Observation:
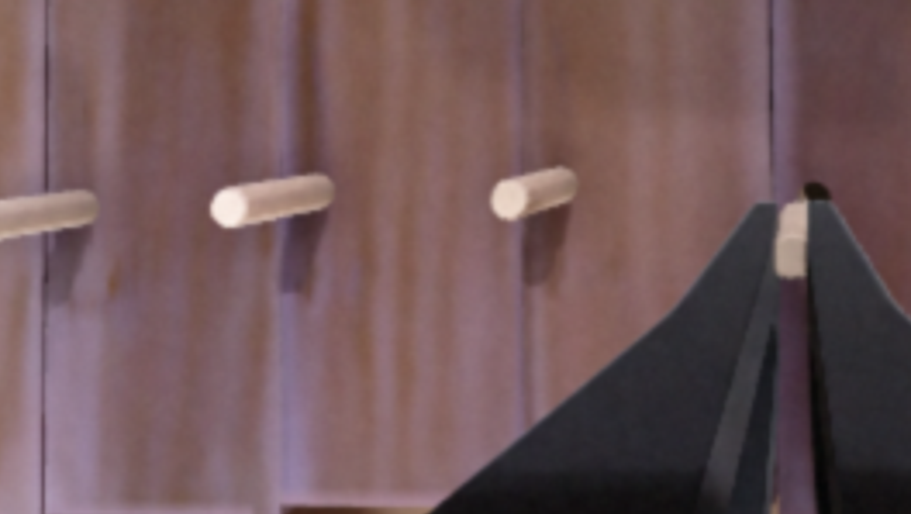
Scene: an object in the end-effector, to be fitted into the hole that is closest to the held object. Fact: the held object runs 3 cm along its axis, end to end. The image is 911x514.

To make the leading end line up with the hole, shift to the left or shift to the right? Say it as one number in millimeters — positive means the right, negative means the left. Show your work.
Leading end at (797, 219), hole at (813, 199)
Gap along the axis ≈ 2.5 mm
Pushed straight in, it lands at (798, 217)
Its miss has a component of 15.4 px to the left
Scale that way ≈ 6.31 px/mm
Offset = 15.4 / 6.31 = 2.4 mm
Final answer: 2.4

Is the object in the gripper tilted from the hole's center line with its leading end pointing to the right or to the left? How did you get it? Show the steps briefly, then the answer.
Leading end at (797, 219)
30 mm back along its center line: (791, 257)
If it were straight, that would be at (772, 257)
The difference has a component of 18.9 px to the right
At about 8.29 px/mm, that's 18.9 / 8.29 = 2.3 mm
Its rear end leans asin(2.3 / 30) = 4° that way, so its leading end points to the left
Final answer: left

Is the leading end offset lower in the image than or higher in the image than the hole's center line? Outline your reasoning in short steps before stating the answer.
Leading end at (797, 219), hole at (813, 199)
Gap along the axis ≈ 2.5 mm
Pushed straight in, it lands at (798, 217)
Its miss has a component of 18.1 px toward the bottom of the picture
Scale that way ≈ 6.35 px/mm
Offset = 18.1 / 6.35 = 2.9 mm
Final answer: lower

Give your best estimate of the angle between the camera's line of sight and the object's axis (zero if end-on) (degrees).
9

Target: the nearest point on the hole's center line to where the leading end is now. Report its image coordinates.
(812, 201)
